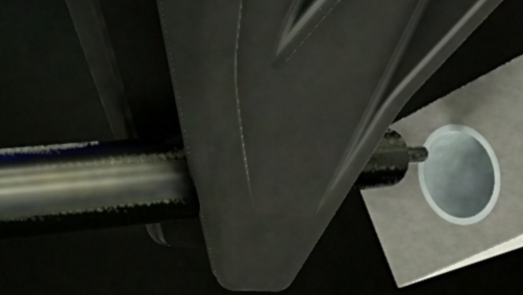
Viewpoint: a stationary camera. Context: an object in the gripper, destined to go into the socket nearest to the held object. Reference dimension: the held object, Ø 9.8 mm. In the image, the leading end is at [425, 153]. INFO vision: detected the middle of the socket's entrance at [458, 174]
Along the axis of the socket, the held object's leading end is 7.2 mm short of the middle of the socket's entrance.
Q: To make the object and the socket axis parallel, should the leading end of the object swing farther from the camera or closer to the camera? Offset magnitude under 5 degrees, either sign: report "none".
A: none
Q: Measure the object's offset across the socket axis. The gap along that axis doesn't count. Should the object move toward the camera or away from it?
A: away
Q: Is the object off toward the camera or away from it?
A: toward
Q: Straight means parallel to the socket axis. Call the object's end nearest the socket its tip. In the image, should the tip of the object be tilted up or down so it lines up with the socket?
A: up
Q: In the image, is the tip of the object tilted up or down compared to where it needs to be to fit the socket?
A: down
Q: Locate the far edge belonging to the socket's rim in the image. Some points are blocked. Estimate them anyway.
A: [425, 182]
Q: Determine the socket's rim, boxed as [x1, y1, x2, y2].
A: [423, 131, 494, 218]
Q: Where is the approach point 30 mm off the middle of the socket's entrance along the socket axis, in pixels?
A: [319, 210]
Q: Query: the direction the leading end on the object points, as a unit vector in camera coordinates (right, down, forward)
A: [0.62, -0.08, 0.78]
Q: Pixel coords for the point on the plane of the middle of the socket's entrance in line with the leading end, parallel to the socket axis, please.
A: [456, 146]
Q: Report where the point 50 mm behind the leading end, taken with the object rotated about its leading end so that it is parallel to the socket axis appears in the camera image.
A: [160, 215]
